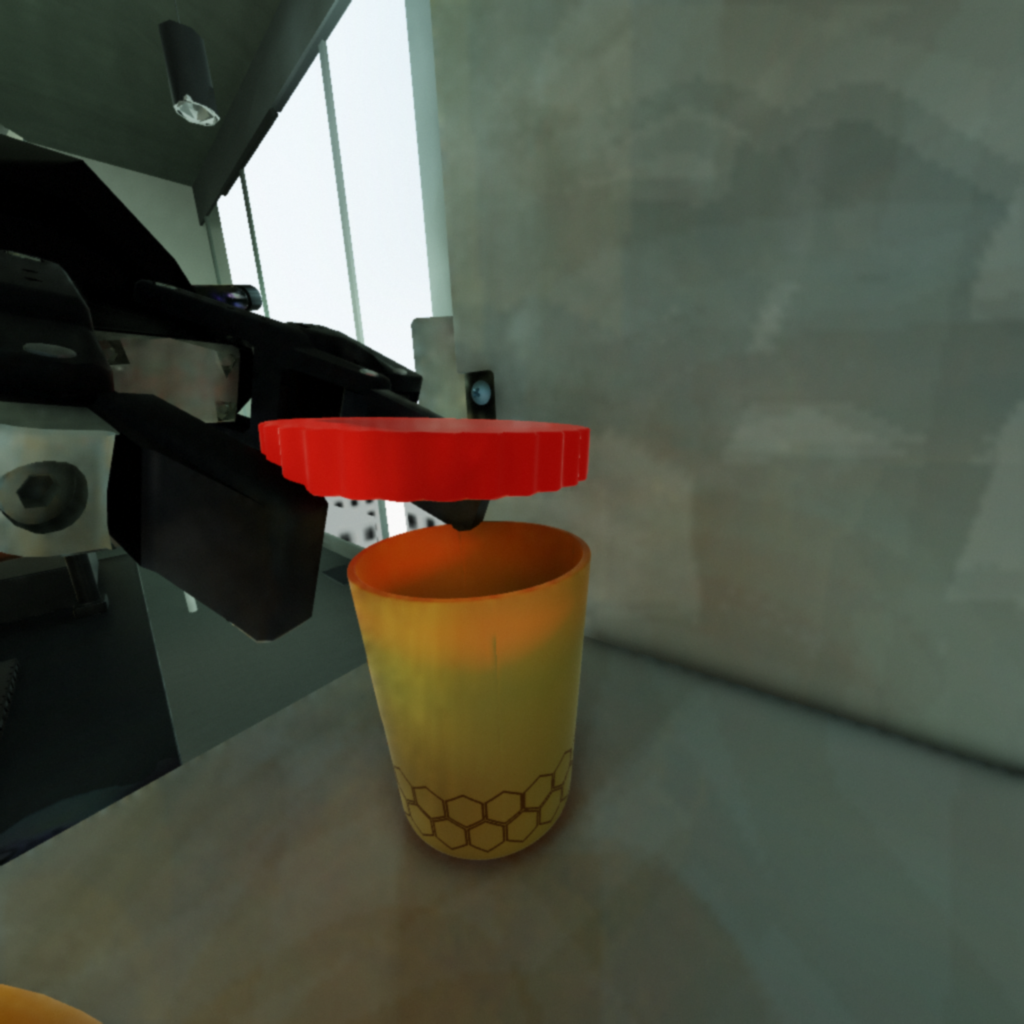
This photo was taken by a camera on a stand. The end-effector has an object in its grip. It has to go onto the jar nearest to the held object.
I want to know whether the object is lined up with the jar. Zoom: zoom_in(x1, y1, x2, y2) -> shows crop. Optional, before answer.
zoom_in(190, 260, 720, 790)
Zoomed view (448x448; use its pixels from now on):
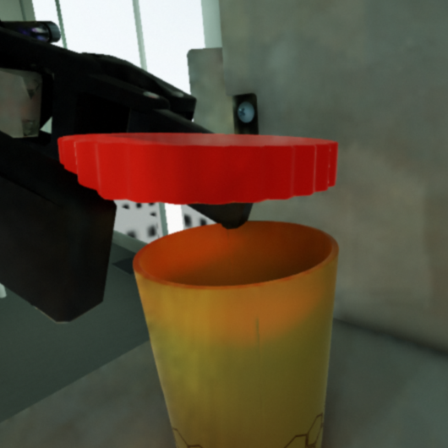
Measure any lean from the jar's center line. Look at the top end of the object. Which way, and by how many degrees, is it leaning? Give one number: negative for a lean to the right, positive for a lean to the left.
-4°
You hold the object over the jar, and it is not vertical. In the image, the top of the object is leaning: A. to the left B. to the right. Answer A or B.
B
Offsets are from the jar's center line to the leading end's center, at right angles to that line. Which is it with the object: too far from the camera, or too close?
Too close to the camera, 5.4 mm.
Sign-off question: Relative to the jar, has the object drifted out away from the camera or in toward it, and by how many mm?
In toward the camera, 5.4 mm
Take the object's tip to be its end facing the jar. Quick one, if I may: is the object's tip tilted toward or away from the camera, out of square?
Away
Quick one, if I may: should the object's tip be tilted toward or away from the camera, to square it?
Toward
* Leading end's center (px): [208, 177]
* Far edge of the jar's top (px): [233, 220]
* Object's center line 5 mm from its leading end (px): [208, 151]
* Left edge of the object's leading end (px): [73, 176]
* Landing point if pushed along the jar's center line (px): [215, 255]
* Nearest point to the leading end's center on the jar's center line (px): [233, 172]
